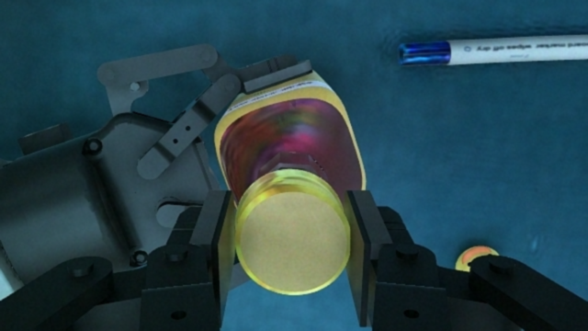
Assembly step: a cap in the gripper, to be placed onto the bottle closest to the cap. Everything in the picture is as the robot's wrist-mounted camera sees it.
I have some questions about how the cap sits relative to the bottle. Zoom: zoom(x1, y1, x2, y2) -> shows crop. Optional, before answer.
zoom(200, 151, 380, 331)
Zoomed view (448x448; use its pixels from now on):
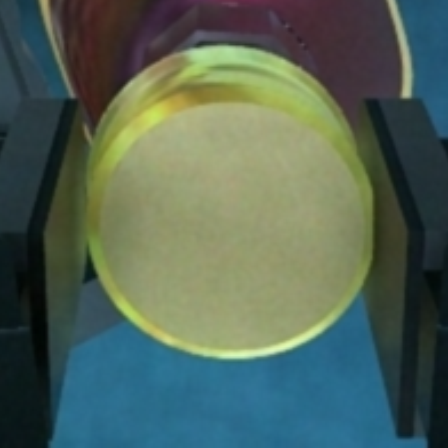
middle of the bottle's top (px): [228, 121]
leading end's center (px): [223, 175]
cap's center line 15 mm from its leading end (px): [226, 208]
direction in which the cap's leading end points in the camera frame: [-0.03, -0.15, 0.99]
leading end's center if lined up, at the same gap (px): [232, 180]
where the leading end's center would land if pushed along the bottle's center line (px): [220, 117]
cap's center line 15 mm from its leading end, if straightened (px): [225, 219]

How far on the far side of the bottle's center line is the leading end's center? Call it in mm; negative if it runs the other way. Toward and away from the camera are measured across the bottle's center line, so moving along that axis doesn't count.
-0.6

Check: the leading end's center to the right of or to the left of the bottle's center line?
left

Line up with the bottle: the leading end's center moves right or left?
right

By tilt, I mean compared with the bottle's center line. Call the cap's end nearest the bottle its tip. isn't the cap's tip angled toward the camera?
no

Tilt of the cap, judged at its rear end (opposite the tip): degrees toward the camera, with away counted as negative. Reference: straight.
5°
